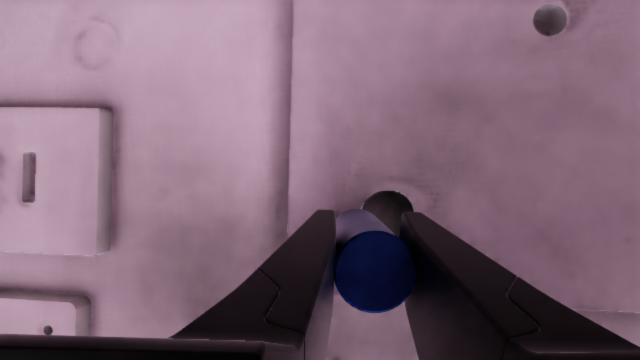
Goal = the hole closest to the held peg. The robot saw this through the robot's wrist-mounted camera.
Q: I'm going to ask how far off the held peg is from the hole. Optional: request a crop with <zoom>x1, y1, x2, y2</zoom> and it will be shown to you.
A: <zoom>210, 130, 430, 350</zoom>
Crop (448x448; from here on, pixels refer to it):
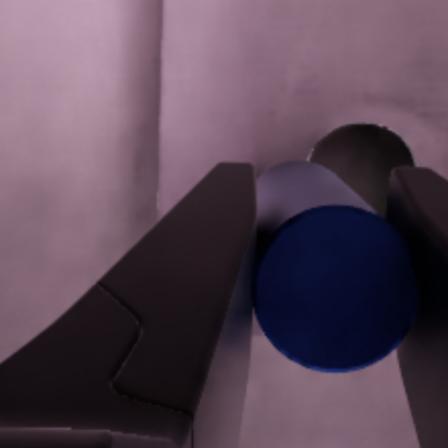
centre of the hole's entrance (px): x=362, y=181
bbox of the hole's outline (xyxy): [304, 122, 422, 240]
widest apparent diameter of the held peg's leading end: 110 px
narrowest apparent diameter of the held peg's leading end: 109 px
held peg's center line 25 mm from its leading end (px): x=313, y=244
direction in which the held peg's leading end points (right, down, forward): [0.00, -0.03, 1.00]
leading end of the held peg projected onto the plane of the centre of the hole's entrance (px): x=299, y=212
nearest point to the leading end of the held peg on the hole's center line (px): x=362, y=183
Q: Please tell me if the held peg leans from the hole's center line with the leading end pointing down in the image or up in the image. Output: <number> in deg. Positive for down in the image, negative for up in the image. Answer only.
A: -1
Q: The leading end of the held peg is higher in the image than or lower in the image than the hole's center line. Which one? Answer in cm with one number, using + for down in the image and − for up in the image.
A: 0.47
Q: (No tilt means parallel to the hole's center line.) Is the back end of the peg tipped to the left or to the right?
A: right
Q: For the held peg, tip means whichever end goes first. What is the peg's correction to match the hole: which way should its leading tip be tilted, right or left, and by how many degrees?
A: Right, 7 degrees
